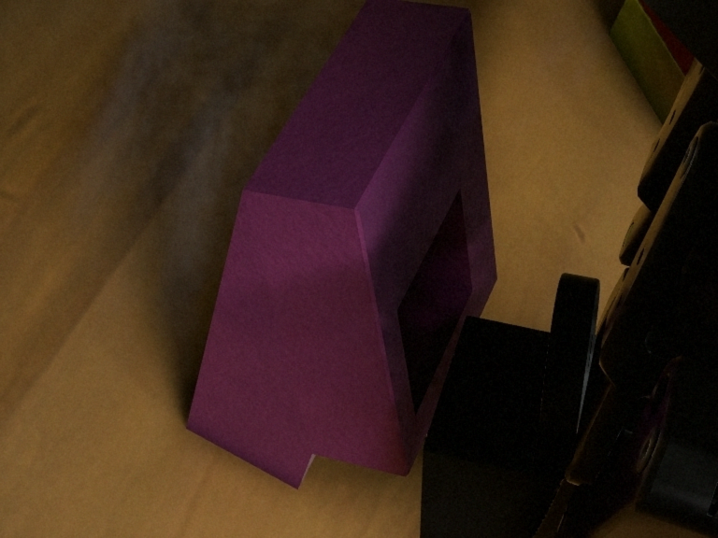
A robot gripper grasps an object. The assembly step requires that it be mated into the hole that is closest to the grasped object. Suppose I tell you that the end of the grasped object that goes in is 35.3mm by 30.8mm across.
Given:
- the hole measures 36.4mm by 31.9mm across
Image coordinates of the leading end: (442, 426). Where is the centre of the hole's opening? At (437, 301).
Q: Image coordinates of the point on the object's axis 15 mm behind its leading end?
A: (515, 442)
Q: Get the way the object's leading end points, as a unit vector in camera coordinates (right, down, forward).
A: [-0.96, -0.19, 0.21]
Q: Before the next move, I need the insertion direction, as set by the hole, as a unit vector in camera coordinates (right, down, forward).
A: [-0.92, -0.18, 0.36]
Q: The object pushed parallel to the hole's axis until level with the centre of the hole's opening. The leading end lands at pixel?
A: (406, 418)
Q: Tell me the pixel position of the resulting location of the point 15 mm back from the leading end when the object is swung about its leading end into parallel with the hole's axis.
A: (513, 443)
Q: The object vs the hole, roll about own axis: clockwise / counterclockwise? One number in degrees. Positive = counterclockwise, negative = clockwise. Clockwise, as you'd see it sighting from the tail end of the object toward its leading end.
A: -1.3
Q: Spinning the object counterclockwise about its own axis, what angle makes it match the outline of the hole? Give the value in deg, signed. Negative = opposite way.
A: 1.3
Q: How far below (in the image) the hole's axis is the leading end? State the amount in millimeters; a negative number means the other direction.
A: 25
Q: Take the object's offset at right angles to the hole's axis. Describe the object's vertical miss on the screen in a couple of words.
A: Too far down
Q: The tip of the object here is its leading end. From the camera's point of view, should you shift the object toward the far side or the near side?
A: The far side
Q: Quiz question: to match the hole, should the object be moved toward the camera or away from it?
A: Away from it
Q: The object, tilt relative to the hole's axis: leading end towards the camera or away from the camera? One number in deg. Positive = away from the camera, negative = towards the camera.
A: -8.7
